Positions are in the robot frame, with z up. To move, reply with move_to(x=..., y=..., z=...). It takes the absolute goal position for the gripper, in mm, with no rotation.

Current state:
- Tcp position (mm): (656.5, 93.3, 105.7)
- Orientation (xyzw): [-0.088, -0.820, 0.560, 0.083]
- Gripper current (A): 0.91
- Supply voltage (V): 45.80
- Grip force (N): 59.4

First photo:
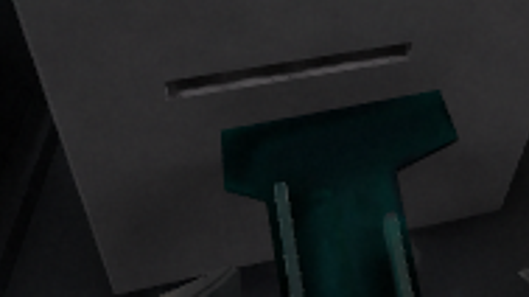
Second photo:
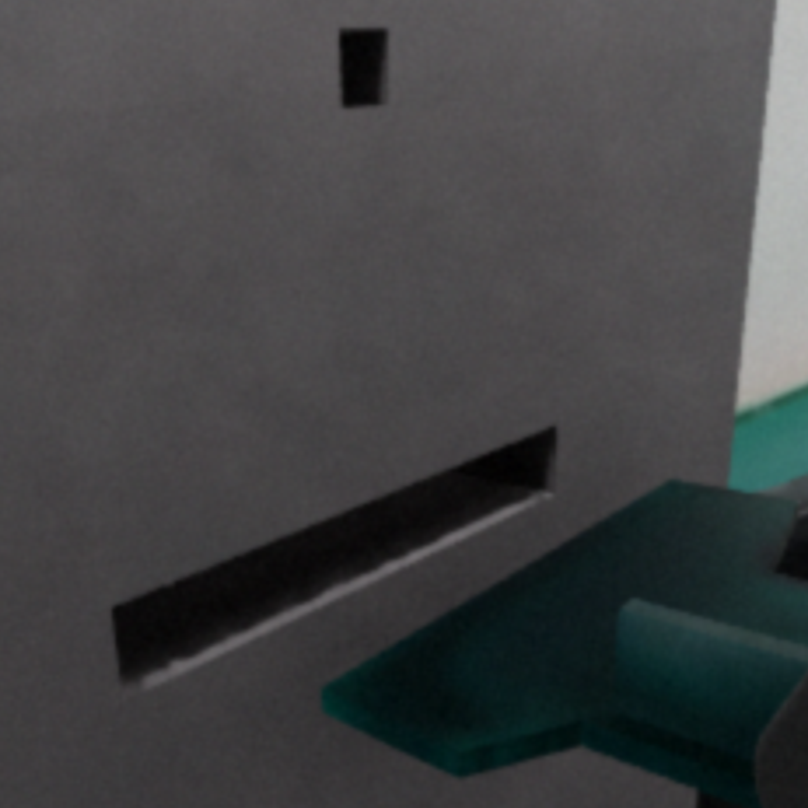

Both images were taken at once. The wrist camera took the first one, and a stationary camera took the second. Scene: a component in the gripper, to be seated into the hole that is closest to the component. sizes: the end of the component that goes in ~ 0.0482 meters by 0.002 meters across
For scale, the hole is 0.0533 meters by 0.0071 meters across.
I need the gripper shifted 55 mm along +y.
move_to(x=656.5, y=148.3, z=105.7)
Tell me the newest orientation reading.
[-0.088, -0.820, 0.560, 0.083]
